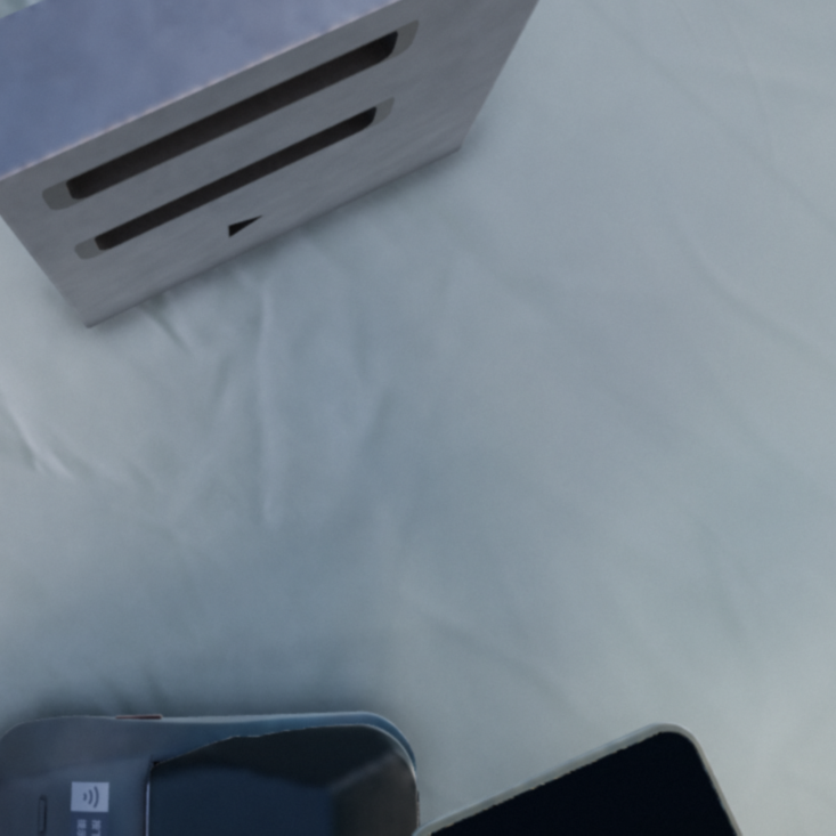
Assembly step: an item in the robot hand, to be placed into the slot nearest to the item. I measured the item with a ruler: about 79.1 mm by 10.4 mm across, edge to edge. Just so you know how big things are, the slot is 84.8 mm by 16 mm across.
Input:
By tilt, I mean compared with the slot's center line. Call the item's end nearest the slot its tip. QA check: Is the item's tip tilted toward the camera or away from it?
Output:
The tip is tilted 10° away from the camera.
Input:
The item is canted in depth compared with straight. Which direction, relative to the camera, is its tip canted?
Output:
Away from the camera
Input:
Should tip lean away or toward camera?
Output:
toward
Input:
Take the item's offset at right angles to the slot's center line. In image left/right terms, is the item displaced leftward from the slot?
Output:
Yes
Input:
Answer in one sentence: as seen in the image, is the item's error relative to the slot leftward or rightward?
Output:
Its error is leftward.
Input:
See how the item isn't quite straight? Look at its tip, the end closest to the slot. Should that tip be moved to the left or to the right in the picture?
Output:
Left
